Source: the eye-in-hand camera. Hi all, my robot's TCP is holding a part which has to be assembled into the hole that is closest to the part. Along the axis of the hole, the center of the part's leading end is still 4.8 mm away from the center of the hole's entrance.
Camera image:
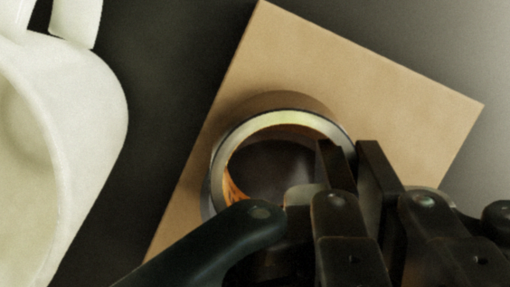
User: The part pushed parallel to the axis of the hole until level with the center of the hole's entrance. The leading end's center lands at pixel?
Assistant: (279, 152)
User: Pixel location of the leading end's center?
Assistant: (279, 155)
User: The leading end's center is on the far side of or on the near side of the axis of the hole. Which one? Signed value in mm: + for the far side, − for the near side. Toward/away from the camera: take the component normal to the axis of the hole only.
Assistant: -19.6
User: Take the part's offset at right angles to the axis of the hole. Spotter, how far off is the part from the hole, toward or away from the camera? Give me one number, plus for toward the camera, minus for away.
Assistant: +19.6 mm
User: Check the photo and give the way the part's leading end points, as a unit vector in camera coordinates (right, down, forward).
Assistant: [0.00, -0.33, 0.94]
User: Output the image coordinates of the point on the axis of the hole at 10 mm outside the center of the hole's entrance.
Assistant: (275, 214)
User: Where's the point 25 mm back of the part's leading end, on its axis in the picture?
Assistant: (283, 182)
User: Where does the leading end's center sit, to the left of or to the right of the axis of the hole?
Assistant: Right
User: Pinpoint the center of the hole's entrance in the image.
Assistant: (275, 204)
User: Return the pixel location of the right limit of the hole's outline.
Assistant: (342, 199)
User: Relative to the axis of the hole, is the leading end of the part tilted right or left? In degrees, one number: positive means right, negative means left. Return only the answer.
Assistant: -1.2
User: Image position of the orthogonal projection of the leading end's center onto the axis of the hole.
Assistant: (275, 208)
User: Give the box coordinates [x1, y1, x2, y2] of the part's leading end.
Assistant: [212, 89, 346, 216]
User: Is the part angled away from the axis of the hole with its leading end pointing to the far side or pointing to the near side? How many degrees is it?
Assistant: Near side, 5.2°
